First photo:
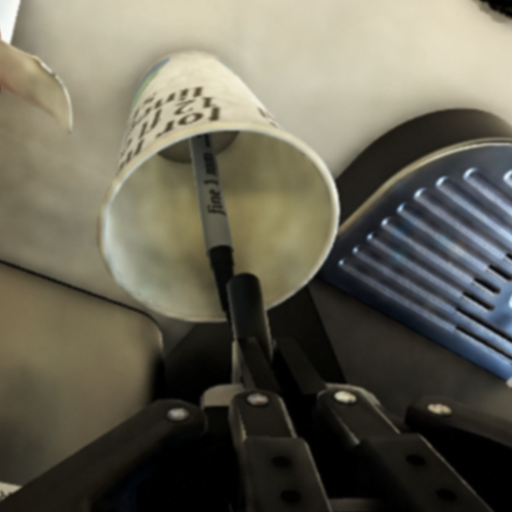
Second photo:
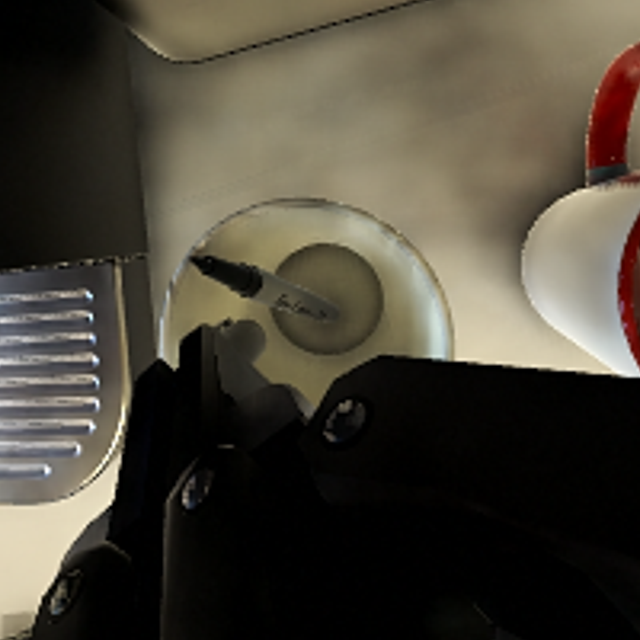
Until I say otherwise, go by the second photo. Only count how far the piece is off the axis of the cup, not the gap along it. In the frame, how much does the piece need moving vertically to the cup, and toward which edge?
3.3 mm, toward the bottom edge
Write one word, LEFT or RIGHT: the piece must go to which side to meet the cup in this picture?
RIGHT
